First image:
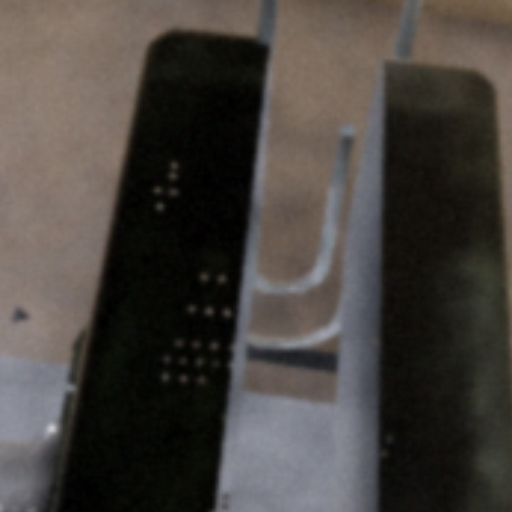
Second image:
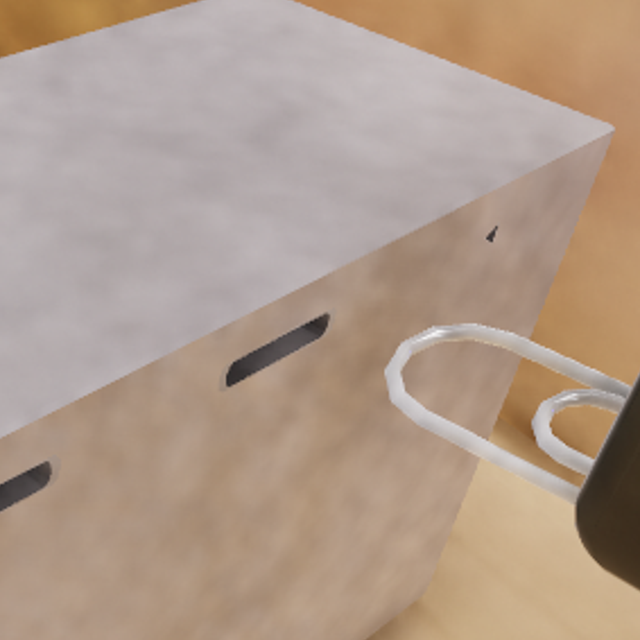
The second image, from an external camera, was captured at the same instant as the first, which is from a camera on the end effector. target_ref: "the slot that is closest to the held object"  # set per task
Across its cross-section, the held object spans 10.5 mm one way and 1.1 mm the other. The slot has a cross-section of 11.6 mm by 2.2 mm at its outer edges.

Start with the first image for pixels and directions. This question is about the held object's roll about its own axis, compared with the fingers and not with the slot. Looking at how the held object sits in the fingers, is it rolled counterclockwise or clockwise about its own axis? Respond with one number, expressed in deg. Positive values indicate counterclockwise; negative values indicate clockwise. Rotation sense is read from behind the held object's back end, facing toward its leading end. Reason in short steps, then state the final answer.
Across its leading end, its midline runs from (248, 348) to (320, 345)
Square in the fingers, that would run from (248, 343) to (320, 349)
So it's rolled about 8° counterclockwise
So: 8
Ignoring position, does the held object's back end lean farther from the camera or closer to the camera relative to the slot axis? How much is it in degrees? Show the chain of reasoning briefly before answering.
If it were straight, the held object would be seen about 29° from end-on
It's seen about 27° from end-on
Its back end leans 29 - 27 = 2° closer to the camera, so its leading end points farther from the camera
So: closer, 2°
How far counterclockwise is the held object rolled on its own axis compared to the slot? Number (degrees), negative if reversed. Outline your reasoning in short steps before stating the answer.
Across its leading end, its midline runs from (248, 348) to (320, 345)
Matched to the slot, that would run from (248, 341) to (320, 351)
So it's rolled about 12° counterclockwise
So: 12
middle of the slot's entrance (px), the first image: (302, 358)
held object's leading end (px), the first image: (284, 346)
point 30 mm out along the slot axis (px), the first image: (339, 167)
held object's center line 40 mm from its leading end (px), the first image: (326, 30)
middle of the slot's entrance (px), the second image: (279, 348)
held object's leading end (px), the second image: (399, 345)
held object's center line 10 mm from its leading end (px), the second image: (531, 409)
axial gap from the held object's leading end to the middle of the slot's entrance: 8.1 mm
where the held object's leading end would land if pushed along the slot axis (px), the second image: (307, 295)
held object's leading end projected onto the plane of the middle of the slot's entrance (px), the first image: (277, 386)
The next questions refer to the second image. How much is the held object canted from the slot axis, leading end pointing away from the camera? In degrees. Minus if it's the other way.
1
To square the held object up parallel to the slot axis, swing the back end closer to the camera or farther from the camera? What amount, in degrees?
farther, 1°
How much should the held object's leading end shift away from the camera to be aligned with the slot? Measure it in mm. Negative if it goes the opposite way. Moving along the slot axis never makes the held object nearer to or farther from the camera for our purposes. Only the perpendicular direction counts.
0.3
